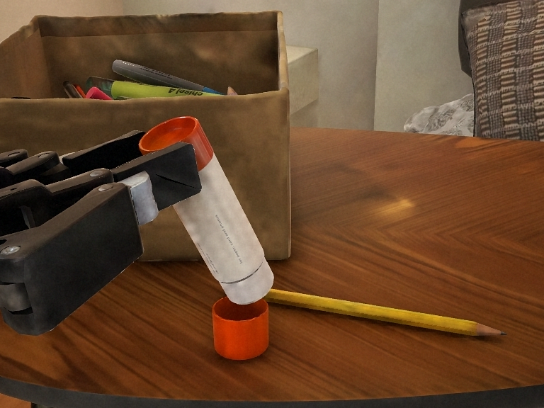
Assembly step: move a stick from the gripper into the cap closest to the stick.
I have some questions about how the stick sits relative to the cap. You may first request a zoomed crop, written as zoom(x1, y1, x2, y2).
zoom(110, 140, 320, 350)
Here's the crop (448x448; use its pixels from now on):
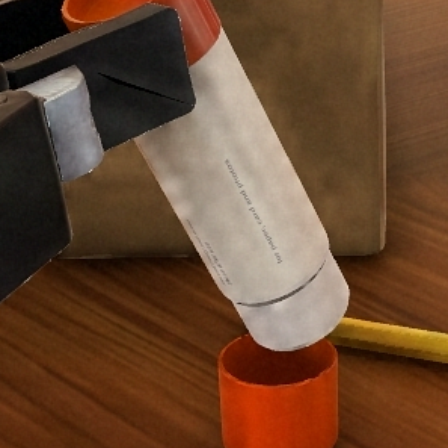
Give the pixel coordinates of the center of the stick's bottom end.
(304, 318)
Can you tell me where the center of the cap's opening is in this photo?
(277, 357)
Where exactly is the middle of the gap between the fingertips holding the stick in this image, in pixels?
(125, 37)
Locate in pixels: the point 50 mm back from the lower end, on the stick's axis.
(214, 155)
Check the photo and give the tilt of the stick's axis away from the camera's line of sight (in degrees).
53 degrees
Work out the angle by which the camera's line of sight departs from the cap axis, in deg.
59 degrees
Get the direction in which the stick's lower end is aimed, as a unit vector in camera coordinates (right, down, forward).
[0.37, 0.75, 0.54]
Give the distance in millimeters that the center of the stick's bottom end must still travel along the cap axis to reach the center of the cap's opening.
8.9 mm
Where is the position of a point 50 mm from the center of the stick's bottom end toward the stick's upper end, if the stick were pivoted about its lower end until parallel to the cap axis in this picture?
(296, 118)
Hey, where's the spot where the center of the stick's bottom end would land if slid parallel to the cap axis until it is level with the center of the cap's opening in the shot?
(305, 351)
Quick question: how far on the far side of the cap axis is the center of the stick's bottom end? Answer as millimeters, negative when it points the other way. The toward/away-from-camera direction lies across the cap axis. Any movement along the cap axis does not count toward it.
2.0
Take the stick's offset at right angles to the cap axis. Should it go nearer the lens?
Yes
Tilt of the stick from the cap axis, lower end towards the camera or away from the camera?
Away
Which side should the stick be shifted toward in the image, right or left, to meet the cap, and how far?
Left, 6.5 mm
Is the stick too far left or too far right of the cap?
right
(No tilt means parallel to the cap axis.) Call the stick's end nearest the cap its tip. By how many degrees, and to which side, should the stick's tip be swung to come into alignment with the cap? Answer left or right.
21 degrees, left
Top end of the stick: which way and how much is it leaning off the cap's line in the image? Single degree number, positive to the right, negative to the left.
-21°
